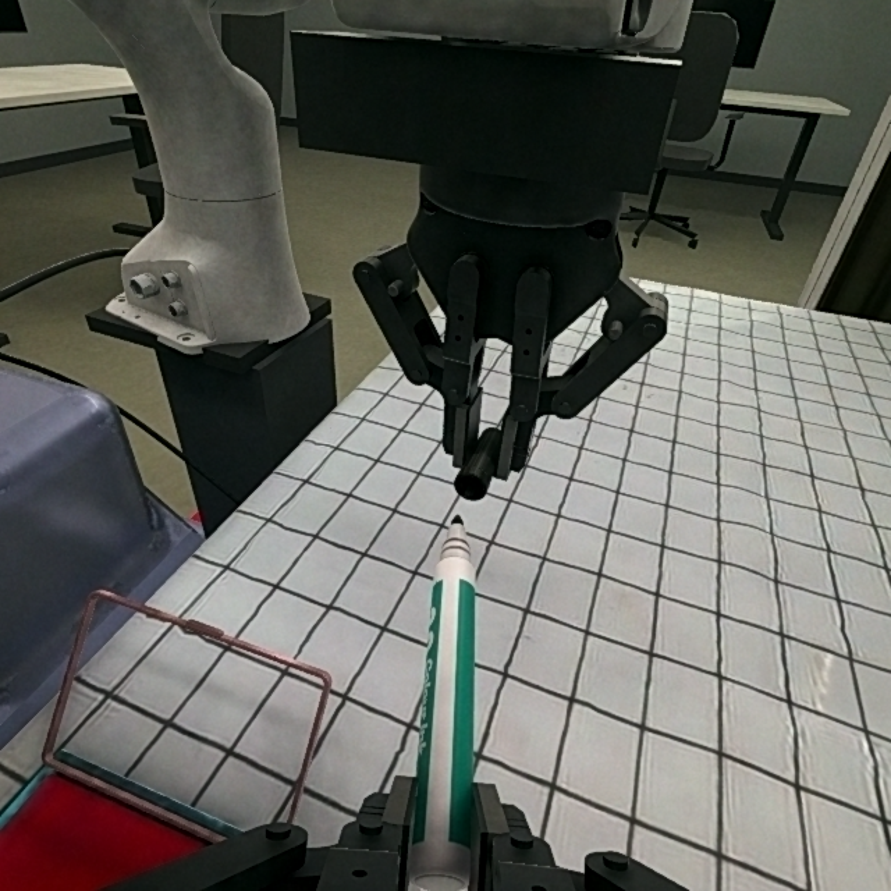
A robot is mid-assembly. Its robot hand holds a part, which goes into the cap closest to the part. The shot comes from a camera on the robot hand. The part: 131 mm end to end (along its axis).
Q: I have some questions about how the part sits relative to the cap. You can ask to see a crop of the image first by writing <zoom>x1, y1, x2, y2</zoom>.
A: <zoom>370, 450, 520, 600</zoom>
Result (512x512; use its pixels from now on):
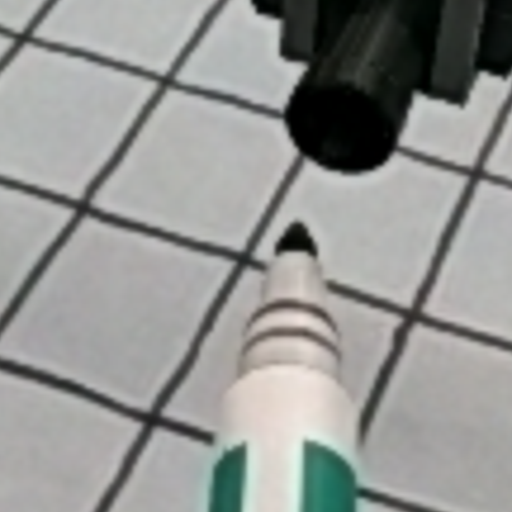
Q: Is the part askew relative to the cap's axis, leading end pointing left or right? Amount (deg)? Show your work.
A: Leading end at (297, 224)
30 mm back along its center line: (288, 408)
If it were straight, that would be at (217, 390)
The difference has a component of 71.2 px right
At about 8.75 px/mm, that's 71.2 / 8.75 = 8.1 mm
Its back end leans asin(8.1 / 30) = 16° that way, so its leading end points left
Final answer: 16° left
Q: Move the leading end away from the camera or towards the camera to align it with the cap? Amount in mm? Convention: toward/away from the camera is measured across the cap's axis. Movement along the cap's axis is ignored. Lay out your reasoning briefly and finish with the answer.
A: Leading end at (297, 224), cap at (338, 129)
Gap along the axis ≈ 22.3 mm
Pushed straight in, it lands at (347, 119)
Its miss has a component of 12.9 px towards the camera
Scale that way ≈ 5.52 px/mm
Offset = 12.9 / 5.52 = 2.3 mm
Final answer: 2.3 mm away
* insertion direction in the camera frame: [0.32, -0.54, 0.78]
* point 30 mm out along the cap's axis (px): (269, 274)
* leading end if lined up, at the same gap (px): (288, 234)
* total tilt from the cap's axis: 16°
